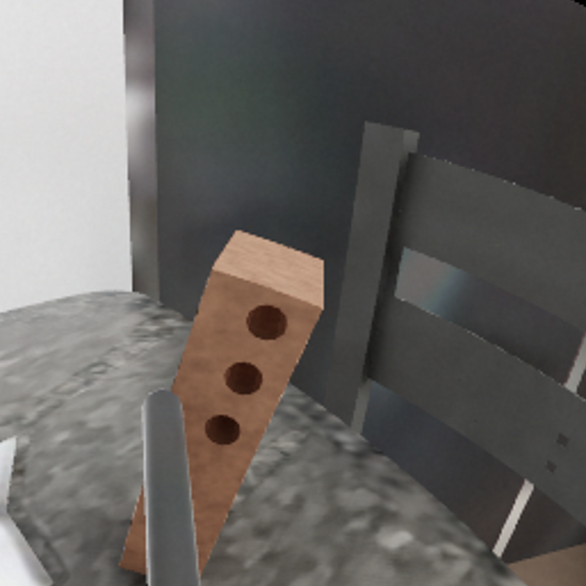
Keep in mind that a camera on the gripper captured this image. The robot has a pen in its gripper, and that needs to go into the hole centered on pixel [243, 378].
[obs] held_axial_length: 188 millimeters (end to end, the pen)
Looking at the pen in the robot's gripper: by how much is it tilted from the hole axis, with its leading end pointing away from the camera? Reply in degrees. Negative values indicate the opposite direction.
-3
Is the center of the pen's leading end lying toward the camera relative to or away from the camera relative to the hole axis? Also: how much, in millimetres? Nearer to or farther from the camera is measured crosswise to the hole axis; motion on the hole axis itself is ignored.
toward, 2.6 mm
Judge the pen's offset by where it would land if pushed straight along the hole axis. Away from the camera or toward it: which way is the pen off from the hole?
toward
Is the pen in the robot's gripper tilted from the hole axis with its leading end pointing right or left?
left
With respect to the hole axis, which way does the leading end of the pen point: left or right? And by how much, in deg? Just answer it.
left, 14°
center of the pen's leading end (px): [161, 400]
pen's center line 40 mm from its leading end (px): [171, 539]
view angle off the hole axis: 25°
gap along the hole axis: 28.3 mm
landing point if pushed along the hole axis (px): [186, 349]
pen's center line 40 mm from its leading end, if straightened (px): [109, 516]
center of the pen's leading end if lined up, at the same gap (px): [228, 433]
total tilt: 15°
